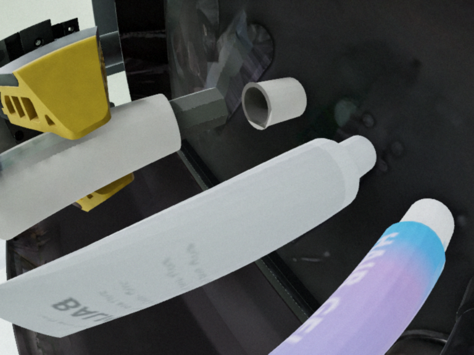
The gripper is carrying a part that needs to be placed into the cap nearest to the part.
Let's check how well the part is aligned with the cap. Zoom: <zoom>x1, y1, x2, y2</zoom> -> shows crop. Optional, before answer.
<zoom>50, 40, 280, 270</zoom>
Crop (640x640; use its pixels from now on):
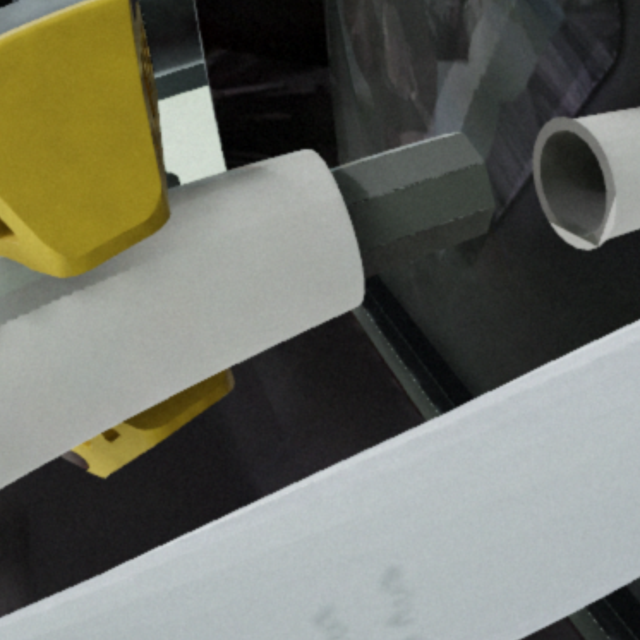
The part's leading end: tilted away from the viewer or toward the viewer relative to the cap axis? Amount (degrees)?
0°
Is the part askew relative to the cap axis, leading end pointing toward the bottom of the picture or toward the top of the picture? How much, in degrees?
1° up
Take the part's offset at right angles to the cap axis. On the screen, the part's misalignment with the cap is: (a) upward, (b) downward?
(a) upward
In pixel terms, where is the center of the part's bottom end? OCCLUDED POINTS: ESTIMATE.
[465, 182]
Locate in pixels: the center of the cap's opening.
[571, 183]
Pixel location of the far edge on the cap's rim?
[543, 190]
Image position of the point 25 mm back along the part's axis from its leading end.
[314, 232]
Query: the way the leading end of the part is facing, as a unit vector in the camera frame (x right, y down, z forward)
[0.83, -0.39, 0.39]
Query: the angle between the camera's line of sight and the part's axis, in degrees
65
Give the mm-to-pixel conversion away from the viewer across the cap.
3.3
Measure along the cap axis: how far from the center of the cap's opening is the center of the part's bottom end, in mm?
19 mm
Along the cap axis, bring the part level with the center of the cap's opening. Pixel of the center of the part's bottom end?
[564, 156]
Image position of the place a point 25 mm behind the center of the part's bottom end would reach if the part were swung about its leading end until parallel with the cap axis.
[313, 230]
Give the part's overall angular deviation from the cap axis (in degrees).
1
